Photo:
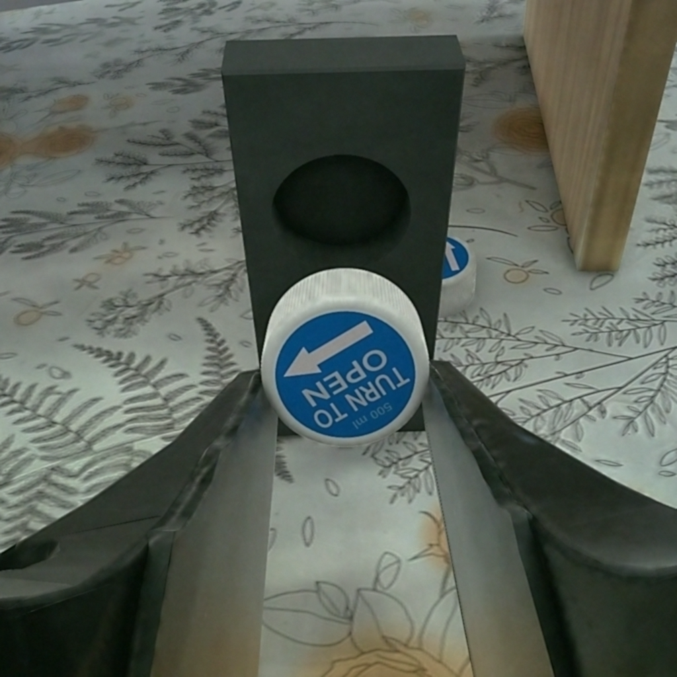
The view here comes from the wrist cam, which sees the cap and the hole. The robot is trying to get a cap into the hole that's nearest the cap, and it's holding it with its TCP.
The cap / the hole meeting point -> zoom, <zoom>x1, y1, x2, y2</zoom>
<zoom>140, 70, 540, 470</zoom>
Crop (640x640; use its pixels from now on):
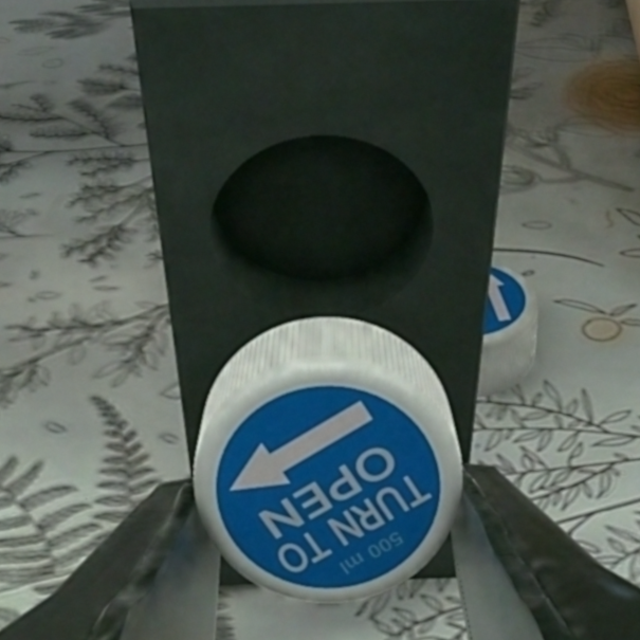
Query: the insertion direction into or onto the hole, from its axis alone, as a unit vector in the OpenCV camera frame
[-0.03, -0.71, 0.70]
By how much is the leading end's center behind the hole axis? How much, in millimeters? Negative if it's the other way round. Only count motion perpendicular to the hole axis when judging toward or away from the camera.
+2.8
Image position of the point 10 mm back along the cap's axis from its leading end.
(327, 469)
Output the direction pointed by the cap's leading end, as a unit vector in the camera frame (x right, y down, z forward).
[0.00, -0.39, 0.92]
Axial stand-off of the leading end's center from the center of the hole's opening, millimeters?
37.0 mm
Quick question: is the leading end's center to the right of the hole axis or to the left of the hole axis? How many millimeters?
0.5 mm left
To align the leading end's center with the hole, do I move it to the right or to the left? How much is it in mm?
0.5 mm right
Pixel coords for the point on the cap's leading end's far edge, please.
(332, 545)
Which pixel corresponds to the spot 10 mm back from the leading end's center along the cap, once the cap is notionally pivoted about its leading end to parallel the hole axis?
(330, 496)
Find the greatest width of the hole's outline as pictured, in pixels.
224
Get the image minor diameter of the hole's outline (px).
183
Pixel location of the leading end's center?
(327, 435)
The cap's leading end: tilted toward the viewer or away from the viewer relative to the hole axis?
away
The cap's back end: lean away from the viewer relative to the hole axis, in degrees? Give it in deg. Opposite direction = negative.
-22
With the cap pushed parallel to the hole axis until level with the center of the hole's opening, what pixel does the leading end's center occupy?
(318, 249)
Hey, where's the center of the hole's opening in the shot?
(321, 233)
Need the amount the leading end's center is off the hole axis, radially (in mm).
2.9
